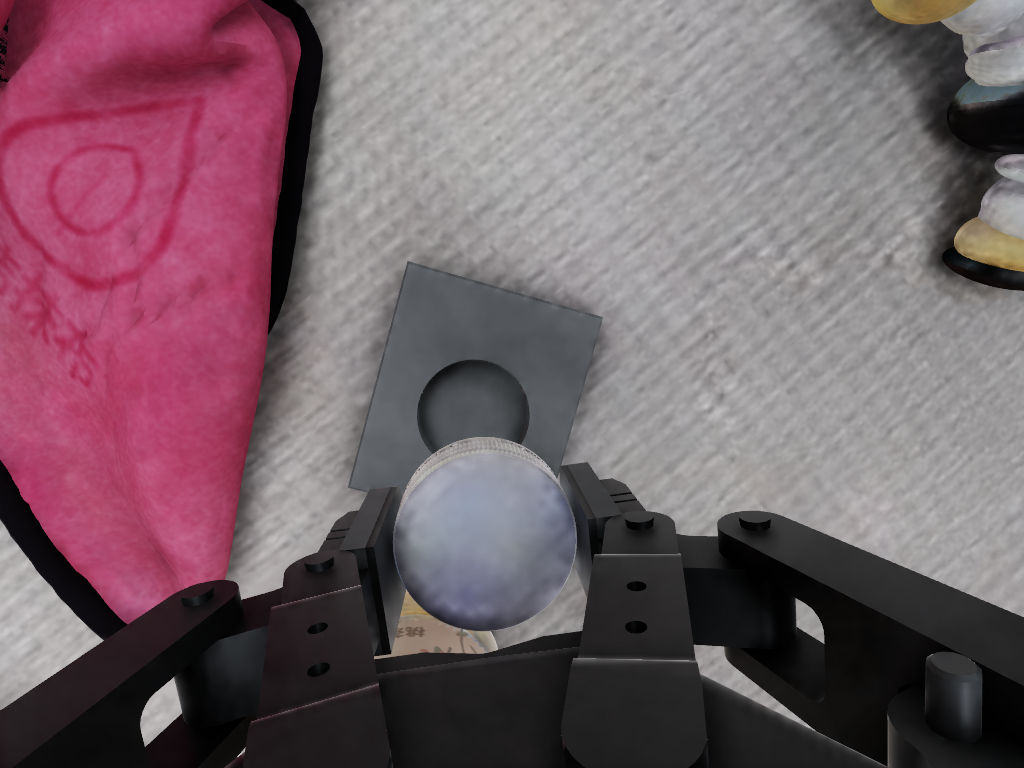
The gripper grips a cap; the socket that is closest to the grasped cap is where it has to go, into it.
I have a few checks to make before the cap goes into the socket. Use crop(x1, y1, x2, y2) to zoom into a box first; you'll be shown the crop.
crop(340, 310, 700, 670)
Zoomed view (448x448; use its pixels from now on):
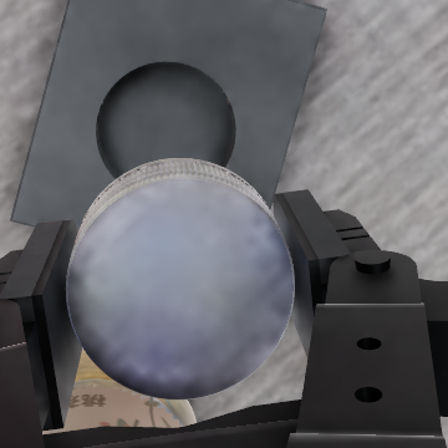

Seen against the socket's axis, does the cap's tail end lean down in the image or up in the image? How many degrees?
Up, 1°

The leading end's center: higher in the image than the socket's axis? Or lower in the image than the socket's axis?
Lower

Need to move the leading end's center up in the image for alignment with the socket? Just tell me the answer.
Yes

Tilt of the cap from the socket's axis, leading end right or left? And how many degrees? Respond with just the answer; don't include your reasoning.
Right, 1°

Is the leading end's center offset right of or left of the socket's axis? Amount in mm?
Right, 0.6 mm

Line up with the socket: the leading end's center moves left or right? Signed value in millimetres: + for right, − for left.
-0.6
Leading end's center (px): (179, 260)
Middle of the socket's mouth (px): (166, 131)
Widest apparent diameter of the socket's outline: 140 px
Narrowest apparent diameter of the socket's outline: 138 px
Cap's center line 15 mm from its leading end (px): (181, 285)
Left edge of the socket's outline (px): (95, 132)
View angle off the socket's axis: 8°
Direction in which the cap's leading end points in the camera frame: [-0.07, -0.07, 0.99]
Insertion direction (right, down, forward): [-0.08, -0.08, 0.99]
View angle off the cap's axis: 17°

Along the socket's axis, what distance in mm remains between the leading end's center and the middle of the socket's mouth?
Unclear from nearly end-on: roughly 65 to 89 mm. A side view would settle it.
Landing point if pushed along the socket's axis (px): (168, 179)
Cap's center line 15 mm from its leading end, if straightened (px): (182, 286)
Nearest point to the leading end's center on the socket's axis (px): (175, 187)
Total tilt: 1°
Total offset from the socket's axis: 14.2 mm
